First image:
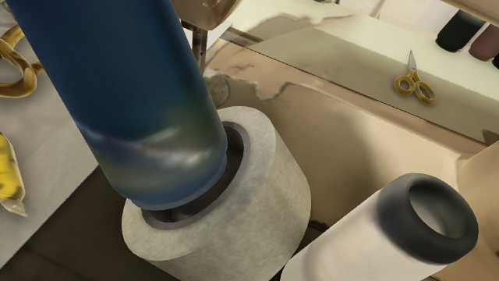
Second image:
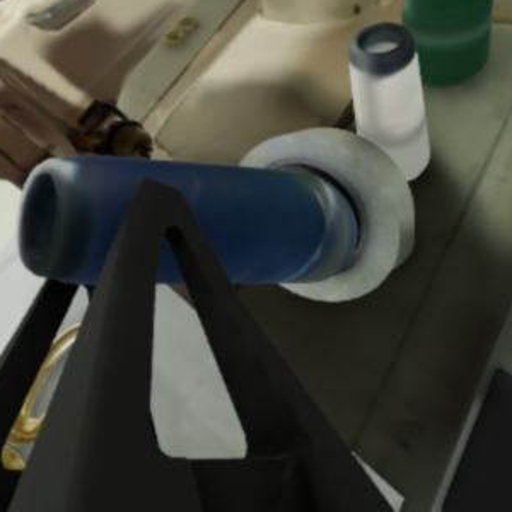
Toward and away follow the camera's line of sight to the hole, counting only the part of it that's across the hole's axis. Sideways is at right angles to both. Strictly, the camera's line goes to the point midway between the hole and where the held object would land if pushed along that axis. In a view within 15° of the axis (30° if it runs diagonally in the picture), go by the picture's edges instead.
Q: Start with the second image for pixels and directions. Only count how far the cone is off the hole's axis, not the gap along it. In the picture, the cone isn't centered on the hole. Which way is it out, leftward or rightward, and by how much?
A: Rightward, 6.6 mm

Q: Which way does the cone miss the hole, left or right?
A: right

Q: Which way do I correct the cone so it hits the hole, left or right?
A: left

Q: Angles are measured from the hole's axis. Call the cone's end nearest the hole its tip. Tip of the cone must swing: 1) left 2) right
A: 1

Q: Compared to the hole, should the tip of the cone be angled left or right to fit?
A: Left.

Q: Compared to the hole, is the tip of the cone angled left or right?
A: Right.

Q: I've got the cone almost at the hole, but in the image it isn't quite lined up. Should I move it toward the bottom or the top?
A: top

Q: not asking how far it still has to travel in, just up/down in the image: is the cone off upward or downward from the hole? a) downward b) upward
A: a

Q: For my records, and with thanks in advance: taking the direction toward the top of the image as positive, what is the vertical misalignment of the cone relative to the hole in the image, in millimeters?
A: -1.1 mm

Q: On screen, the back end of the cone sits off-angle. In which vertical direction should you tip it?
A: Down

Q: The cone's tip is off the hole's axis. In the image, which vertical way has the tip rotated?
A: Down
